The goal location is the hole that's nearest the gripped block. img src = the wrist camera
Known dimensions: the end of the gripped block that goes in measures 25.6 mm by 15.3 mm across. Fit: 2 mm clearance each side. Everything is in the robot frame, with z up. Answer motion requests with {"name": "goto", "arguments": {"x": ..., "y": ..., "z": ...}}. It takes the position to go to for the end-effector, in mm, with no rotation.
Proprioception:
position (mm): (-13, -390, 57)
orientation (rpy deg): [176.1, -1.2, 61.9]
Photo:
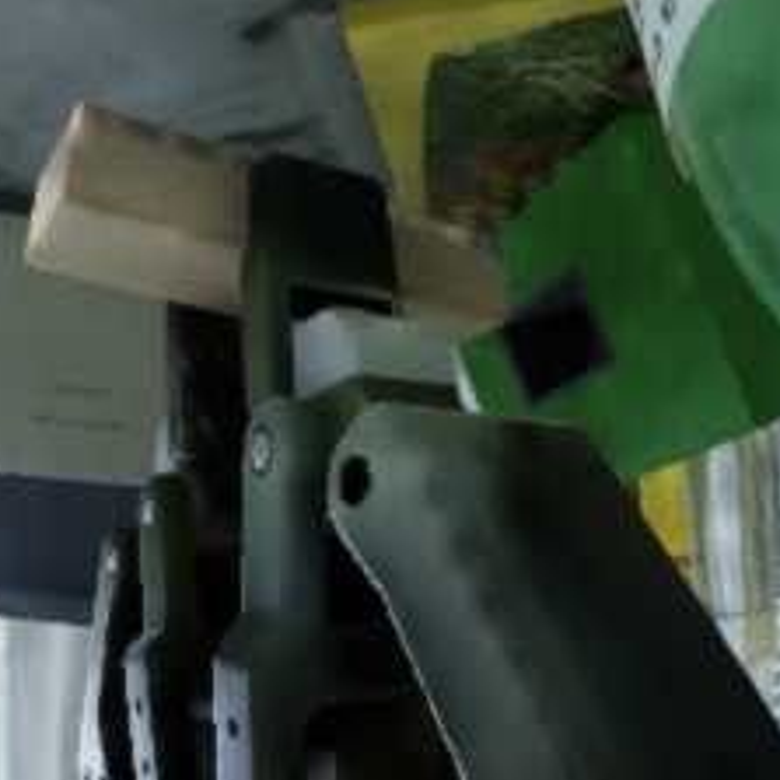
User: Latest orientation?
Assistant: [176.1, -1.2, 61.9]
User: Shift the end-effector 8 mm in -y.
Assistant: {"name": "goto", "arguments": {"x": -13, "y": -398, "z": 57}}
